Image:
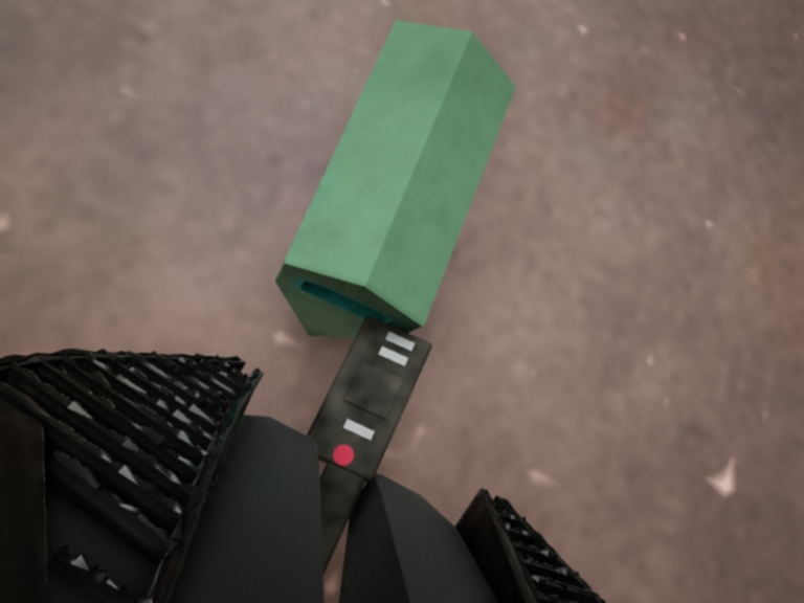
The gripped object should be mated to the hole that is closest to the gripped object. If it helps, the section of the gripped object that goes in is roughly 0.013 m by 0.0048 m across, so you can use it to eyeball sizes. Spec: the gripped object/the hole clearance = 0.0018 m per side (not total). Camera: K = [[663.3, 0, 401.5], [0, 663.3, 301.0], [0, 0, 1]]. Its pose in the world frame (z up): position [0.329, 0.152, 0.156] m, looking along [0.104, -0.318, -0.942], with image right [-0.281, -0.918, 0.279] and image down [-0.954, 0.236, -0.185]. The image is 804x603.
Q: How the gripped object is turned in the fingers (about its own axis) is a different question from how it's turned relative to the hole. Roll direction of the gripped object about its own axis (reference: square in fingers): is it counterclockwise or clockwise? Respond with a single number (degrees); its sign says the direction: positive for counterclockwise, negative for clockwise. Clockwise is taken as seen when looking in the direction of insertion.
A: 15
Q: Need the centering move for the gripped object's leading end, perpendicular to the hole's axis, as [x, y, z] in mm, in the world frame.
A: [6.8, 8.4, 0.2]
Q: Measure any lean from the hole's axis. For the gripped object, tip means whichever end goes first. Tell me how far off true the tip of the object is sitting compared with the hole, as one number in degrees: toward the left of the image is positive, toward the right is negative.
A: -4°
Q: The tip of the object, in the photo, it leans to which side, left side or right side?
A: right
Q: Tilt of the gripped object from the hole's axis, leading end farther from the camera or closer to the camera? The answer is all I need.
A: Farther
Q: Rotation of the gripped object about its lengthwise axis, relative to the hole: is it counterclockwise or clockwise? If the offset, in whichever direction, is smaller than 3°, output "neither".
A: Counterclockwise
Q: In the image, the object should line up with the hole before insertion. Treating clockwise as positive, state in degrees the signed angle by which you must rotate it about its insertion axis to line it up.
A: +14°
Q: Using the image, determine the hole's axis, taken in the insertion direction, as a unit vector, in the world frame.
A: [0.78, -0.63, 0.00]
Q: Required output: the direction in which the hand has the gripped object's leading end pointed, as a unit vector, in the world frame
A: [0.72, -0.69, -0.09]
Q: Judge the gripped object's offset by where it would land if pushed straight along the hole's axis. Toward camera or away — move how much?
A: 2 mm toward the camera.
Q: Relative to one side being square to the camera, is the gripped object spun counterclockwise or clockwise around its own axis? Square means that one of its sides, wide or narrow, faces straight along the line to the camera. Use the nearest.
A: Counterclockwise
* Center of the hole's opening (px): (345, 303)
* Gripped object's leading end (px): (399, 332)
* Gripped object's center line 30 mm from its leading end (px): (324, 489)
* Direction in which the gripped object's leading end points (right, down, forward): [0.40, -0.83, 0.38]
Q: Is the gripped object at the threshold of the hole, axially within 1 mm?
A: Yes
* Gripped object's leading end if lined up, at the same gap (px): (344, 307)
